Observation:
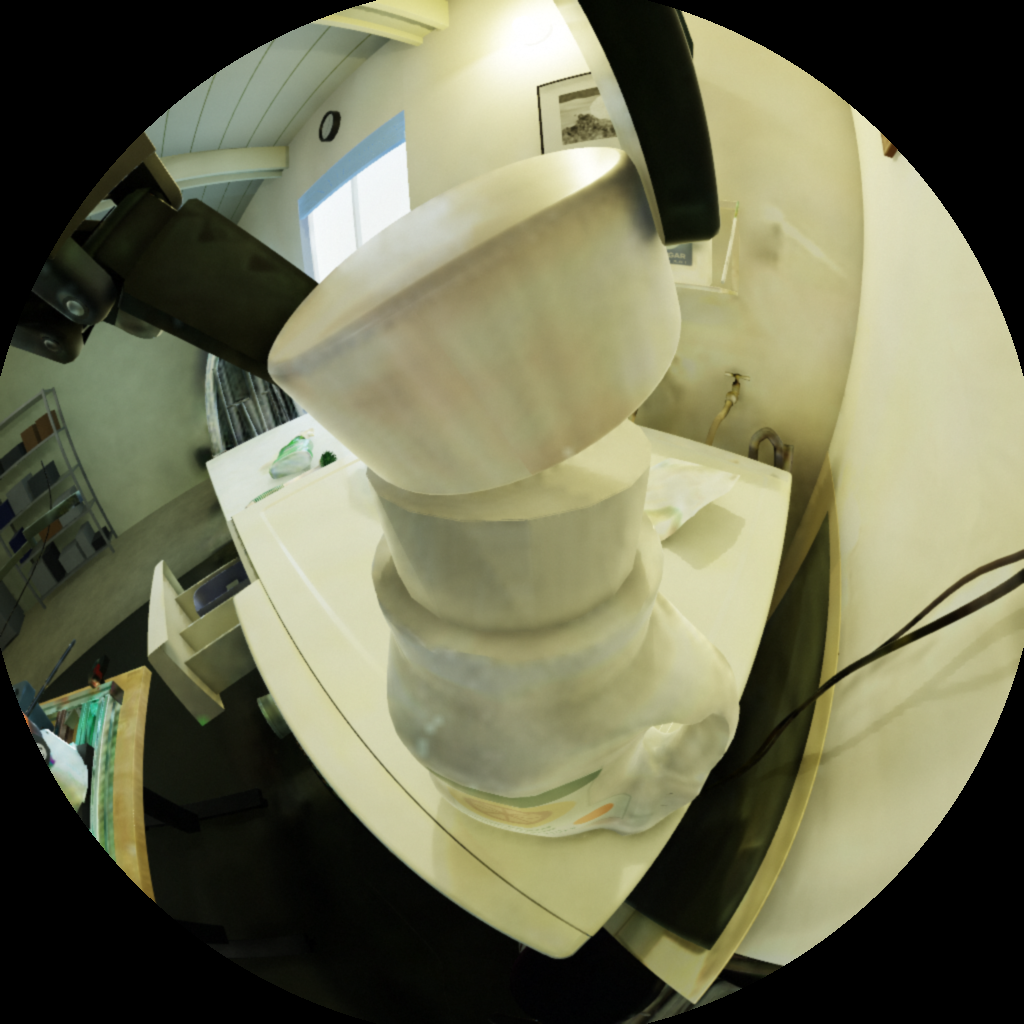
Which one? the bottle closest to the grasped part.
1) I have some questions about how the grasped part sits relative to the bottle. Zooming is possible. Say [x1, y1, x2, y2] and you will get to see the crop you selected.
[190, 130, 800, 740]
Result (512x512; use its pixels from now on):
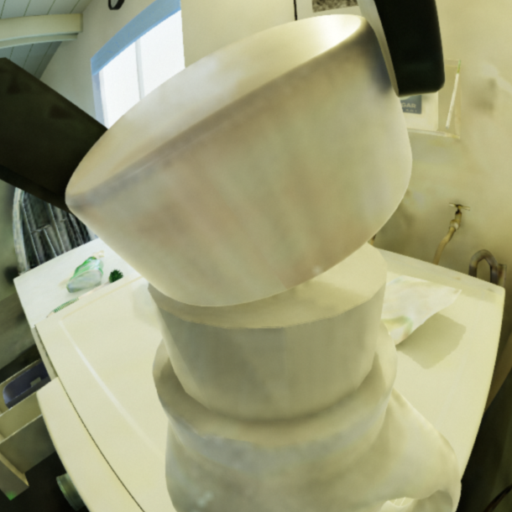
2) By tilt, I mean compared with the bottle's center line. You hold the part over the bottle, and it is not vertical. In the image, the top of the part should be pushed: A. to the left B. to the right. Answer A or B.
B
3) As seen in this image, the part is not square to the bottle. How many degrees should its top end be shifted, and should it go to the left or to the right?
22 degrees, to the right
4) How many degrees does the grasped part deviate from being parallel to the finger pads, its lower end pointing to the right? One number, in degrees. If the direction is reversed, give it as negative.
0
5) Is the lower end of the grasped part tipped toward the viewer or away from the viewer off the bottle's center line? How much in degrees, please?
25 degrees away
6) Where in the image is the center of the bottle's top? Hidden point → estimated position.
[266, 257]
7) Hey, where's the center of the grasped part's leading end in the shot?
[262, 182]
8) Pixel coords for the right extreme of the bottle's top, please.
[381, 251]
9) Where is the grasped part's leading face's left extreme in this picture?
[151, 235]
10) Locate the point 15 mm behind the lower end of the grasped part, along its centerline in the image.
[228, 126]
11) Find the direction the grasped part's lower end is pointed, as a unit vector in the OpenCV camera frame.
[0.41, 0.45, 0.79]
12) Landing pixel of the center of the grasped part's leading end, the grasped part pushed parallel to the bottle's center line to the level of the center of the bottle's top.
[268, 256]
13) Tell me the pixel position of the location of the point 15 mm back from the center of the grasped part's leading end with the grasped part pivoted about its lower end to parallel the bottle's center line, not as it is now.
[257, 114]
